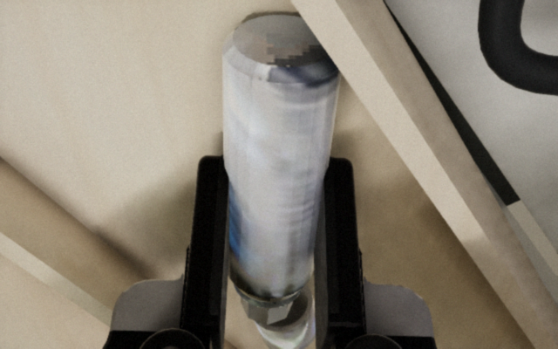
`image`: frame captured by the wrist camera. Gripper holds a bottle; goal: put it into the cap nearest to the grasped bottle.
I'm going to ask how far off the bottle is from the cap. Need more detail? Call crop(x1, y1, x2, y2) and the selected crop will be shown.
crop(150, 129, 370, 349)
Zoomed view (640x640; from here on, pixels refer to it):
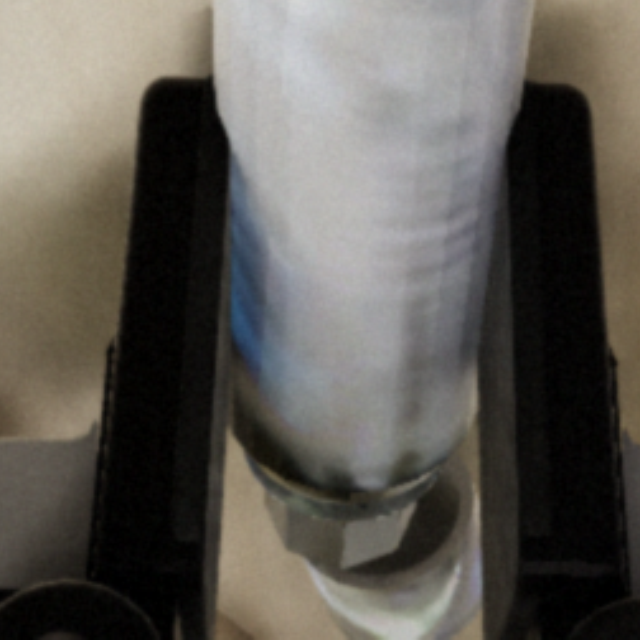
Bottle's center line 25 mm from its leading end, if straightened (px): (273, 336)
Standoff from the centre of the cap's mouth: 8.4 mm
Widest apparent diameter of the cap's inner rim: 159 px
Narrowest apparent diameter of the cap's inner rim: 133 px
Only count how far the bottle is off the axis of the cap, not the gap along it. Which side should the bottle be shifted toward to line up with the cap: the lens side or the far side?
the far side
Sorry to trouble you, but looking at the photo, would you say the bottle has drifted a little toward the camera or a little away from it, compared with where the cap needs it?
toward
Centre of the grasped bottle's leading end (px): (340, 505)
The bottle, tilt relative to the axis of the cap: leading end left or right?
Left
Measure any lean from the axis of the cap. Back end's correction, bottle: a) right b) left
b
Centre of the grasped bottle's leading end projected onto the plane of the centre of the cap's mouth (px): (359, 553)
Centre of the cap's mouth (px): (382, 505)
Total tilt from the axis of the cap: 15°
